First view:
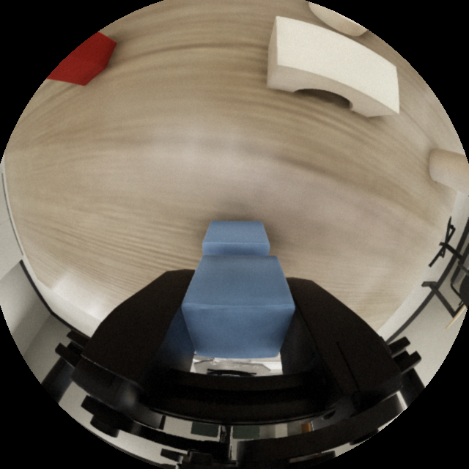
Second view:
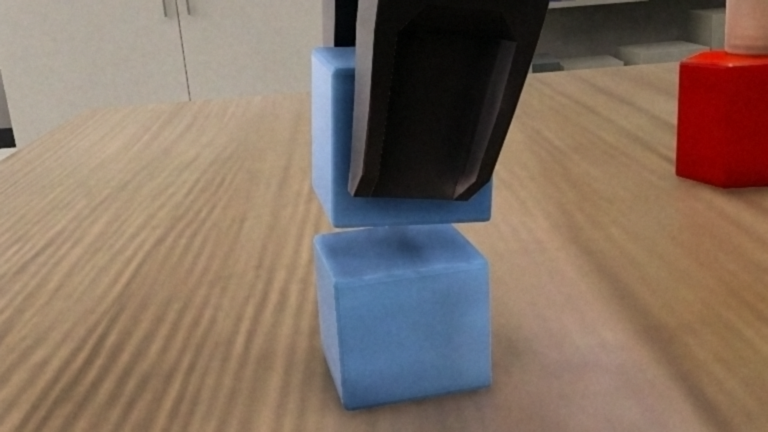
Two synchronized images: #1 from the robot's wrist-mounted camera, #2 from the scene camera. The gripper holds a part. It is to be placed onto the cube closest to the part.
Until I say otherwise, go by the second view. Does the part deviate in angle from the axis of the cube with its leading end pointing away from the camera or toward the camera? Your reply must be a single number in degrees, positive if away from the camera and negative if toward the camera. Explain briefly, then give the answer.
If it were straight, the part would be seen about 74° from end-on
It's seen about 74° from end-on
Its tail end leans 74 - 74 = 0°
Final answer: 0

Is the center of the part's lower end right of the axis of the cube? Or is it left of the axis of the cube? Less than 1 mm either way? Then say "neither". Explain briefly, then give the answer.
Leading end at [395, 202], cube at [395, 244]
Gap along the axis ≈ 9.0 mm
Pushed straight on, it lands at [399, 247]
Its miss has a component of 3.7 px right
Scale that way ≈ 5.18 px/mm
Offset = 3.7 / 5.18 = 0.7 mm
Final answer: neither

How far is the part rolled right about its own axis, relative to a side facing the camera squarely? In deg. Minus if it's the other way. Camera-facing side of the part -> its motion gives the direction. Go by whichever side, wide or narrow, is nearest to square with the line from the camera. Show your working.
Across its leading end, its midline runs from [320, 206] to [468, 199]
Square to the camera, that would run from [320, 201] to [471, 204]
So it's rolled about 13° right
Final answer: +13

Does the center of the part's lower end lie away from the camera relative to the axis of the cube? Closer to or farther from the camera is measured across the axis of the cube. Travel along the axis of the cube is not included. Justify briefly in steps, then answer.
The second view: leading end at [395, 202], cube at [395, 244]
The first view: leading end at [239, 284], cube at [235, 271]
Let g be the gap along the axis, d the offset away from the second view's camera, and s the offset to the right in the second view
s ≈ 0.7 mm
In the second view it looks 7.9 mm out along the axis: 0.95 g + 0.32 d = 7.9
In the first view it looks 2.1 mm across the axis (right is positive): -0.99 d + 0.15 s = 2.1
Solving: g = 9.0 mm, d = -2.0 mm
Final answer: No

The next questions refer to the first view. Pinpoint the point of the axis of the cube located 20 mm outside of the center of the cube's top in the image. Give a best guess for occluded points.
[233, 304]

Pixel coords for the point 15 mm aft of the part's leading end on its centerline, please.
[239, 310]

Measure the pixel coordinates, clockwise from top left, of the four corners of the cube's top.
[200, 243], [270, 244], [263, 292], [206, 291]

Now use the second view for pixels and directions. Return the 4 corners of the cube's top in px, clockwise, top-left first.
[312, 232], [447, 214], [490, 258], [332, 281]

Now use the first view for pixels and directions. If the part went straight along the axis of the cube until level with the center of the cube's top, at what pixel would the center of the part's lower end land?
[239, 270]

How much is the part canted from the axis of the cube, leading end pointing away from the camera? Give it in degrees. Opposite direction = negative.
+5

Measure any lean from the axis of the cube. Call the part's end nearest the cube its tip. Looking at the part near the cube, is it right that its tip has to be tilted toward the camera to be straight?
Yes

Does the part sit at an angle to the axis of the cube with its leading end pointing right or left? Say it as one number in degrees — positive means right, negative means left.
0
